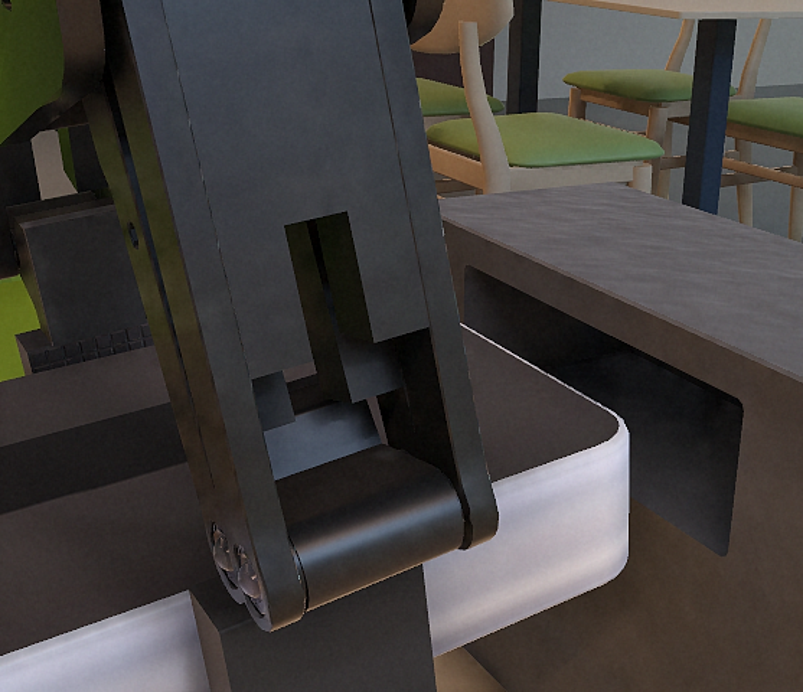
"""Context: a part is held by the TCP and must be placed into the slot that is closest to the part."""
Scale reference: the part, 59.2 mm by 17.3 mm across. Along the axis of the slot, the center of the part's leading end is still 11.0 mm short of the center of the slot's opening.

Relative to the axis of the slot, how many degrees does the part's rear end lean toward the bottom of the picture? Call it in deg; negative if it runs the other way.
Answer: 4.4
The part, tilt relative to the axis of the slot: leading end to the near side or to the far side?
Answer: near side
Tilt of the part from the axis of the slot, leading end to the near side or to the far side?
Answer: near side
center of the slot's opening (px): (578, 391)
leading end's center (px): (509, 407)
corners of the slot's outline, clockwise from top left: (464, 262), (744, 402), (727, 560), (462, 384)
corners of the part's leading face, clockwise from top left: (407, 289), (639, 422), (638, 557), (416, 396)
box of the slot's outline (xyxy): [462, 262, 744, 560]
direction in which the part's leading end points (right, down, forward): [0.82, -0.24, 0.51]
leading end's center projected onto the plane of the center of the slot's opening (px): (578, 392)
